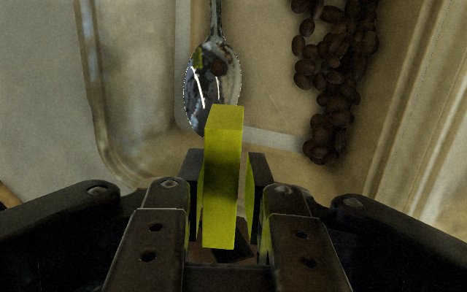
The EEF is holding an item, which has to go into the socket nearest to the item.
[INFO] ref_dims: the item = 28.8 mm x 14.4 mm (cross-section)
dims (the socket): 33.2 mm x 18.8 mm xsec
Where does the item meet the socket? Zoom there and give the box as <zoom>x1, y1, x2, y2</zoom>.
<zoom>80, 12, 360, 292</zoom>
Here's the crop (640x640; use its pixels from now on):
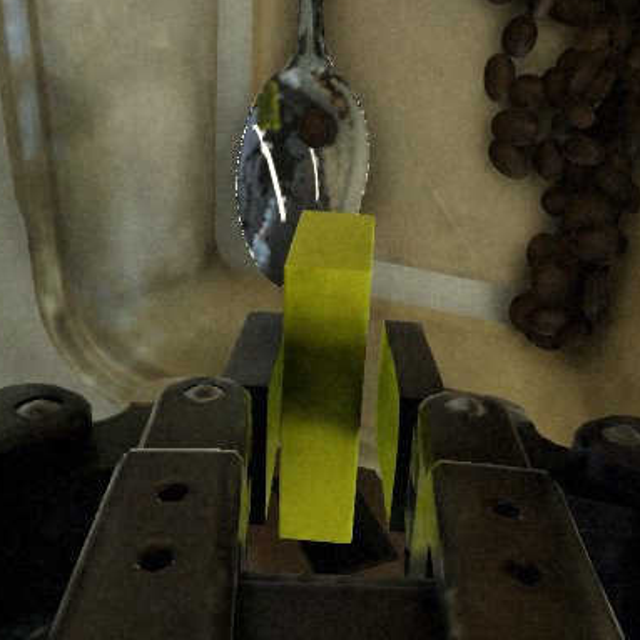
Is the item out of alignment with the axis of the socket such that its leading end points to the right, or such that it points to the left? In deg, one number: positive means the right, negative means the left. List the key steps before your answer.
Leading end at (320, 493)
50 mm back along its center line: (331, 280)
If it were straight, that would be at (330, 282)
The difference has a component of 1.4 px to the right
At about 5.47 px/mm, that's 1.4 / 5.47 = 0.3 mm
Its tail end leans asin(0.3 / 50) = 0° that way
Final answer: 0
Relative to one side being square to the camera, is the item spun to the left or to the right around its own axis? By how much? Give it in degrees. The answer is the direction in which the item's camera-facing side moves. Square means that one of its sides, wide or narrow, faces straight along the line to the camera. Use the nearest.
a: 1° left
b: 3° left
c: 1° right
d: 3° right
b
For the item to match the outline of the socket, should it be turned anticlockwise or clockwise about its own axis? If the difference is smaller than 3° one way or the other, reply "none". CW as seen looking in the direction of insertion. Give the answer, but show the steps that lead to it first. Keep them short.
Across its leading end, its midline runs from (287, 491) to (354, 496)
Matched to the socket, that would run from (288, 501) to (351, 486)
So it's rolled about 26° clockwise
Final answer: Anticlockwise
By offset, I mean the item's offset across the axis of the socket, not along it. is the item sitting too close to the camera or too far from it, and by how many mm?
too close to the camera, 14.6 mm
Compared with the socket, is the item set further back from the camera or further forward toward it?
Further forward
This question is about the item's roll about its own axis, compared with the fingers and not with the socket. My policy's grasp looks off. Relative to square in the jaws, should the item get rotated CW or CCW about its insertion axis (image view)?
CCW
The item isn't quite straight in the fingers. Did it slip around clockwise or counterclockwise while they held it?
It slipped around clockwise, 3 degrees.
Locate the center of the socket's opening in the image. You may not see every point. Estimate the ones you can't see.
(330, 516)
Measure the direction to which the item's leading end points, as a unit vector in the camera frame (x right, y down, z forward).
[-0.06, 0.90, 0.44]
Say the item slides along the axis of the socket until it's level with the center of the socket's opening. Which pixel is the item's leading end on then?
(317, 562)
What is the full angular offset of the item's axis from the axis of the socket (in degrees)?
1°
